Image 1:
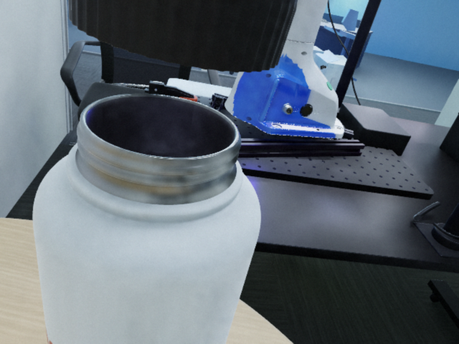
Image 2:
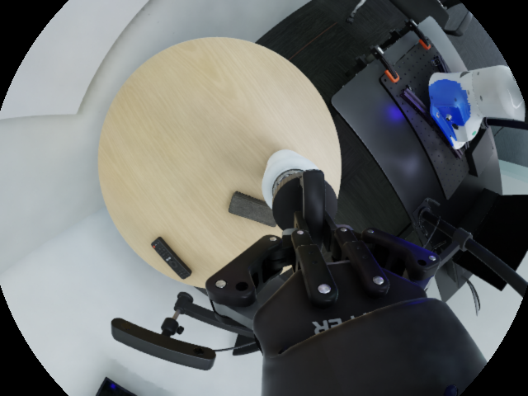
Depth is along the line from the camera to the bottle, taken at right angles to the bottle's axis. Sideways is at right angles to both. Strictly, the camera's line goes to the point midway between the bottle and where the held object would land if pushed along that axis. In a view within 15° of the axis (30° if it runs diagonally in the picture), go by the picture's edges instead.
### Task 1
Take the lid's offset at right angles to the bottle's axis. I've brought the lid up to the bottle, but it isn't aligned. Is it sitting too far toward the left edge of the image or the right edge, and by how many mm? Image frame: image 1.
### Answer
The right edge, 2.5 mm

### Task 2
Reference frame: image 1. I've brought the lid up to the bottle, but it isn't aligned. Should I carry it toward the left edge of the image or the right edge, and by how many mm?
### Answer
The left edge, 2.5 mm

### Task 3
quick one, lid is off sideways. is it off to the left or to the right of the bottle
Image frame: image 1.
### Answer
to the right

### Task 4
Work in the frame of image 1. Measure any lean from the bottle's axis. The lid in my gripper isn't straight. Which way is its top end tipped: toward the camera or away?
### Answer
Toward the camera.

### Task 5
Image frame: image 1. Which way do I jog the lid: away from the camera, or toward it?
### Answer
toward

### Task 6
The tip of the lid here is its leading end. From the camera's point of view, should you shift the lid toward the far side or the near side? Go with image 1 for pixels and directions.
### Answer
The near side

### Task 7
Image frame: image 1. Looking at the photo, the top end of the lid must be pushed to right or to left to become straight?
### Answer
left

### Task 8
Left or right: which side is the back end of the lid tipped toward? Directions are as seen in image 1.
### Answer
Right

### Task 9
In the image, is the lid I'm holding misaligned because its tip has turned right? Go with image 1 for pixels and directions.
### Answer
No
